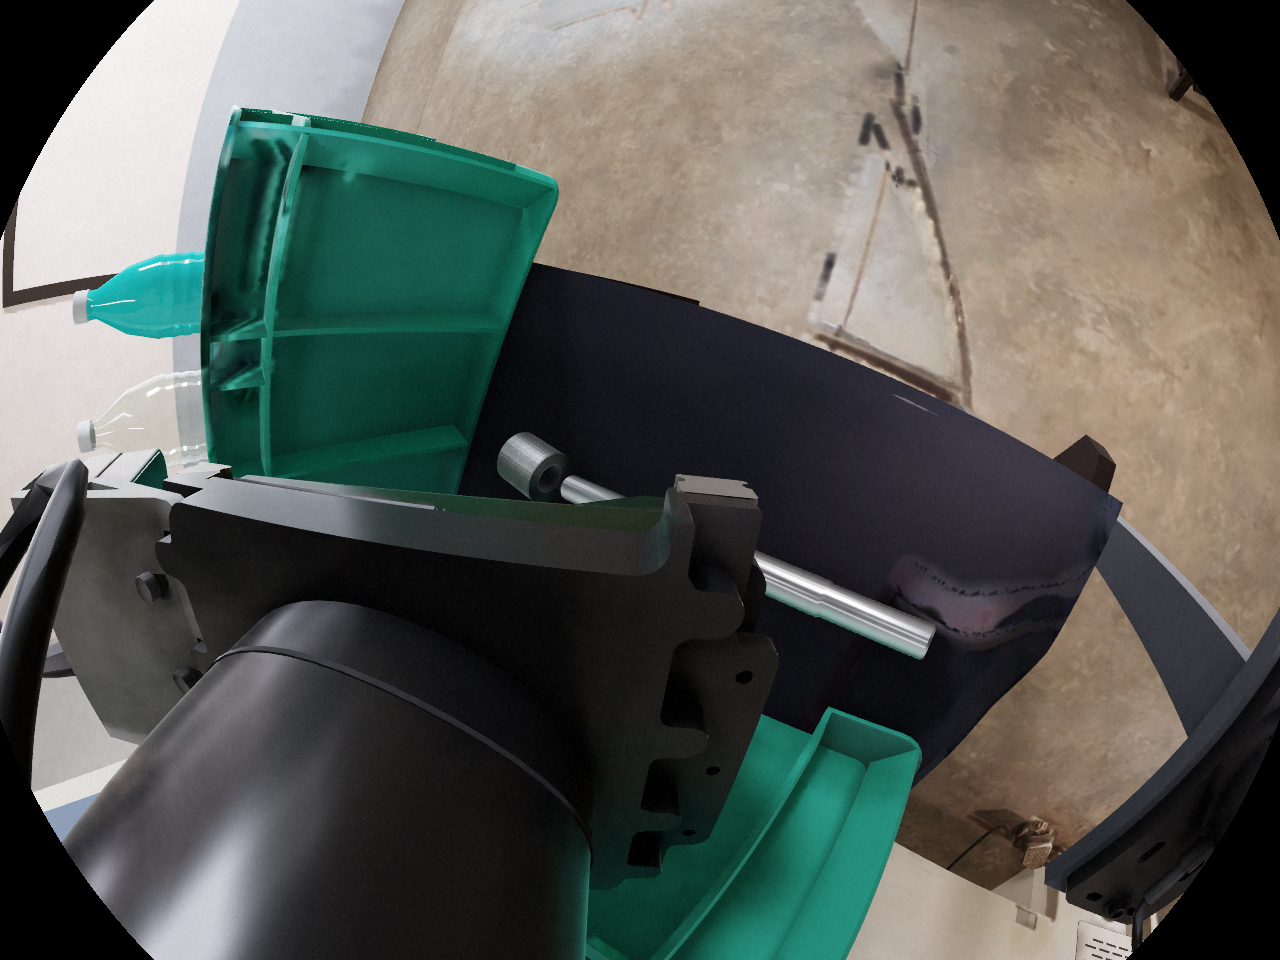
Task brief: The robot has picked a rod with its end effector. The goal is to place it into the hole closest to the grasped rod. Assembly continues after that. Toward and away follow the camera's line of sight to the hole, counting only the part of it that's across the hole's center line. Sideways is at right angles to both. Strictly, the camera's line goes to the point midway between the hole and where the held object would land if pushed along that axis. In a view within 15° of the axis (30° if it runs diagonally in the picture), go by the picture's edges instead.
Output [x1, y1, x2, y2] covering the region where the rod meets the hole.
[530, 420, 630, 520]
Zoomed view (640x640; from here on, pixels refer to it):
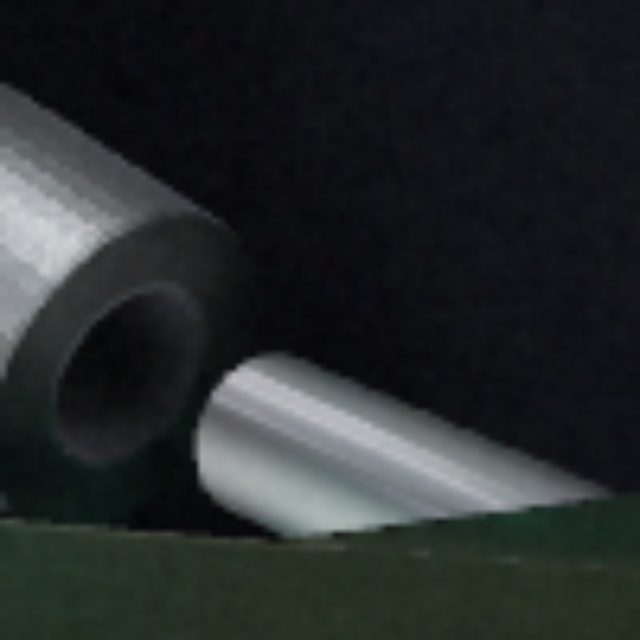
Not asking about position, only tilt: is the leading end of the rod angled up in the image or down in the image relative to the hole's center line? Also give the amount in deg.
Down, 7 degrees
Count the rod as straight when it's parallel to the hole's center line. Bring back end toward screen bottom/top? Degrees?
Toward screen bottom, 7°
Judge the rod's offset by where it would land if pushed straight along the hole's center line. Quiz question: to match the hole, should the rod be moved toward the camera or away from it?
Toward it
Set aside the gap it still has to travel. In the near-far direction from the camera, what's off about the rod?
It's too far from the camera.
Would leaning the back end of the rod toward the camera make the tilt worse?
Yes
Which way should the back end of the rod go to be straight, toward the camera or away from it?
Away from the camera, by 12°.
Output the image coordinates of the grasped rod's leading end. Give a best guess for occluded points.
[251, 428]
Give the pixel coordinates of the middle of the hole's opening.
[129, 377]
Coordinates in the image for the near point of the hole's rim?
[79, 342]
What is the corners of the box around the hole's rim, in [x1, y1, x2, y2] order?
[55, 290, 201, 463]
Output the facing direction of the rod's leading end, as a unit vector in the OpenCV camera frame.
[-0.72, -0.27, 0.63]
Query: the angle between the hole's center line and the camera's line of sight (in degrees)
52 degrees
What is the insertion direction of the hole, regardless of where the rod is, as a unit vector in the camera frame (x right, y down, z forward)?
[-0.75, -0.45, 0.48]
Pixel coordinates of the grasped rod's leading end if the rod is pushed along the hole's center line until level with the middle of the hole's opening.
[177, 377]
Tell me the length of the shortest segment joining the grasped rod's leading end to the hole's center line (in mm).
4.4 mm
